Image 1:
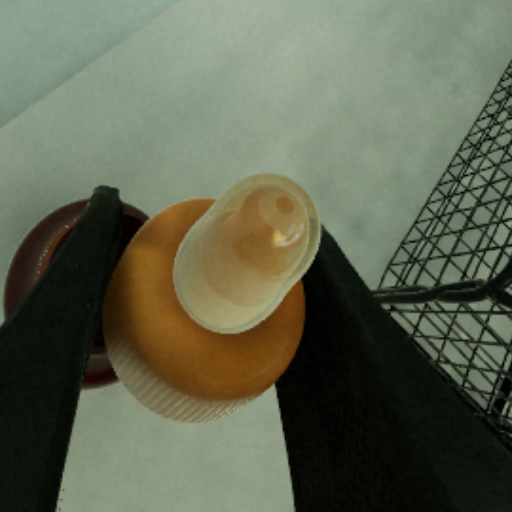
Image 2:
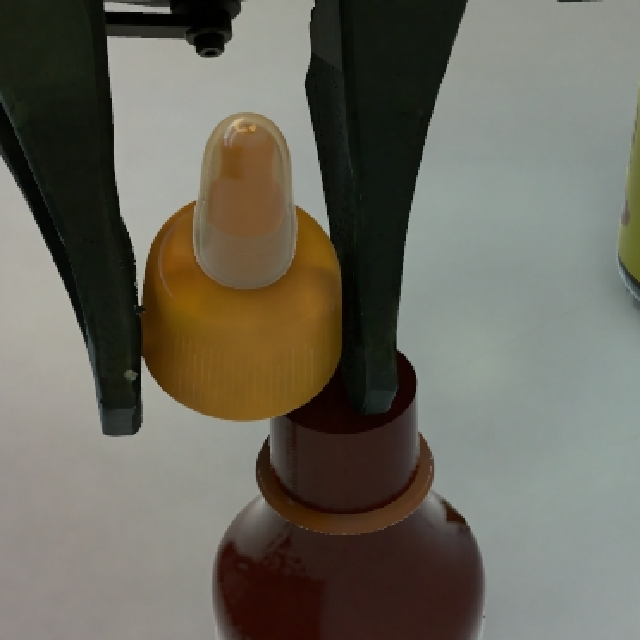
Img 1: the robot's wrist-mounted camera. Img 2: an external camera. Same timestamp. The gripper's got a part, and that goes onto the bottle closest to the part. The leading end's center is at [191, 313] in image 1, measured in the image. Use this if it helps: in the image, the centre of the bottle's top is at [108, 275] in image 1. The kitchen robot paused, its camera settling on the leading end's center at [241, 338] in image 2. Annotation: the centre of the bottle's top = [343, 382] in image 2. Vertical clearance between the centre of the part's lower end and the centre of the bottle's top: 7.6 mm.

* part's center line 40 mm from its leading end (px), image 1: [255, 222]
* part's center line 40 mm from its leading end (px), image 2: [251, 179]
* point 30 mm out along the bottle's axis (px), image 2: [342, 238]
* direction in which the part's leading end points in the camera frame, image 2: [-0.13, 0.58, 0.81]
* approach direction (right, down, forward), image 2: [-0.04, 0.75, 0.66]
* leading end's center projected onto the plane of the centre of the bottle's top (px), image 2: [243, 373]
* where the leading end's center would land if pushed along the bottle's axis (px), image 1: [182, 313]

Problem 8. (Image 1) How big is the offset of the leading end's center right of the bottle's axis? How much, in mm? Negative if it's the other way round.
15.2

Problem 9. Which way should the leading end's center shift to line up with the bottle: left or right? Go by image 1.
left

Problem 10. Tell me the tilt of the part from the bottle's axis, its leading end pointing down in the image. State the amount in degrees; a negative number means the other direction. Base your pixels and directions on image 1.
14

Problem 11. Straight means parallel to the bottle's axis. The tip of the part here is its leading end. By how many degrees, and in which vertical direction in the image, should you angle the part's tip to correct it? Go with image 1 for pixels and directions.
14° up

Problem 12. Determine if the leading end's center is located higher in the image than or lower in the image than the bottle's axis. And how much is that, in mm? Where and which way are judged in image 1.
lower, 6.7 mm

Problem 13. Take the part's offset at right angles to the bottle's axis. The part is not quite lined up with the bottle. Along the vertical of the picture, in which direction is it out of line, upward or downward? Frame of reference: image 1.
Downward

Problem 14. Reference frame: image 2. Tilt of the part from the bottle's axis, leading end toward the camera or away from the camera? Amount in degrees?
away, 14 degrees

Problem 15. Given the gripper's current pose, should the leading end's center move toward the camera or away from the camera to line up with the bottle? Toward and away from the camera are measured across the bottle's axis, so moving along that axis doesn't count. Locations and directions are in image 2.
toward
